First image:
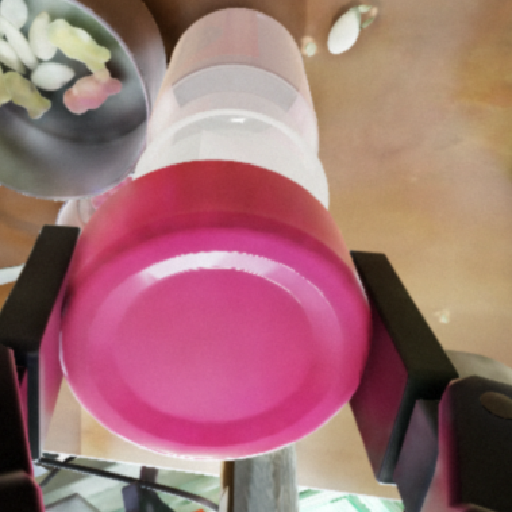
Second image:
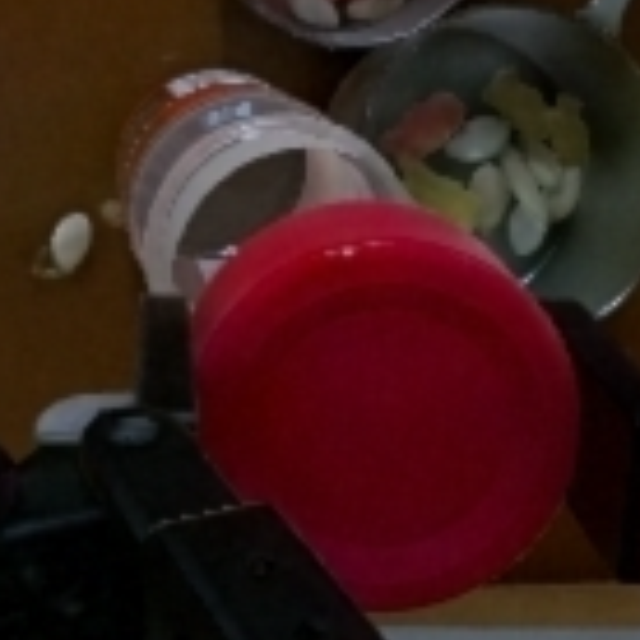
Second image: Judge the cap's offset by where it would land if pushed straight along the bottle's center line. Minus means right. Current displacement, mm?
-3.1 mm

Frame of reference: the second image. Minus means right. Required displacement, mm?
3.1 mm

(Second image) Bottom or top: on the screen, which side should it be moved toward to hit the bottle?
top

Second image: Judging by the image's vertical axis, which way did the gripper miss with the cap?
Down

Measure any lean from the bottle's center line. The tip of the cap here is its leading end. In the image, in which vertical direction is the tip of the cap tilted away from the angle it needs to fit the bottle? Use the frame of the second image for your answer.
Up

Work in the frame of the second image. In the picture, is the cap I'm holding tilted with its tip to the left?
No
